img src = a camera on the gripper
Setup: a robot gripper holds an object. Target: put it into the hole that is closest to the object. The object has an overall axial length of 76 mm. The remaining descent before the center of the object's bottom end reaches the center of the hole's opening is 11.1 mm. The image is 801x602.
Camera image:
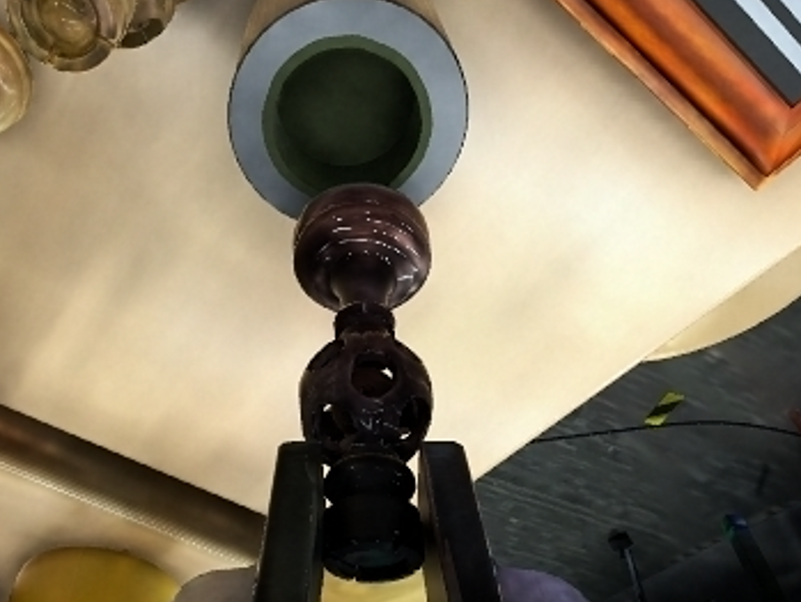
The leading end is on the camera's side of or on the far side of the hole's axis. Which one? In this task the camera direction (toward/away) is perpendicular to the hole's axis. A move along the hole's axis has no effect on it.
far side
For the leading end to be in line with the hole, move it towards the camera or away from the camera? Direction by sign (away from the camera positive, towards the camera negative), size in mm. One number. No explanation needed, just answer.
-21
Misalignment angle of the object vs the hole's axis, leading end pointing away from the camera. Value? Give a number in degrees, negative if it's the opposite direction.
-8
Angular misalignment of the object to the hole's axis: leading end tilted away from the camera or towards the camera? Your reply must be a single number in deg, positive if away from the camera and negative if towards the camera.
-8
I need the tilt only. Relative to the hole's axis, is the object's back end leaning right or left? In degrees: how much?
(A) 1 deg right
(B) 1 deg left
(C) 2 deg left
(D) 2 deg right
C
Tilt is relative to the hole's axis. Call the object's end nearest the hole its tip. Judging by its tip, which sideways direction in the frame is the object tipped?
Right
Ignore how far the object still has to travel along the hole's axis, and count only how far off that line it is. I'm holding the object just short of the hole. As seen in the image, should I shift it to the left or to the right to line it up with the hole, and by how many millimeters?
To the left, 1 mm
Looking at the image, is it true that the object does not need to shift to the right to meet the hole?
Yes
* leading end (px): (361, 237)
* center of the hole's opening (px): (347, 127)
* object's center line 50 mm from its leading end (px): (368, 421)
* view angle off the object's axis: 40 deg
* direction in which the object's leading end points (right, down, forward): [0.01, -0.78, 0.63]
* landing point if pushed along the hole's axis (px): (359, 213)
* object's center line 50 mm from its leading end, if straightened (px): (374, 393)
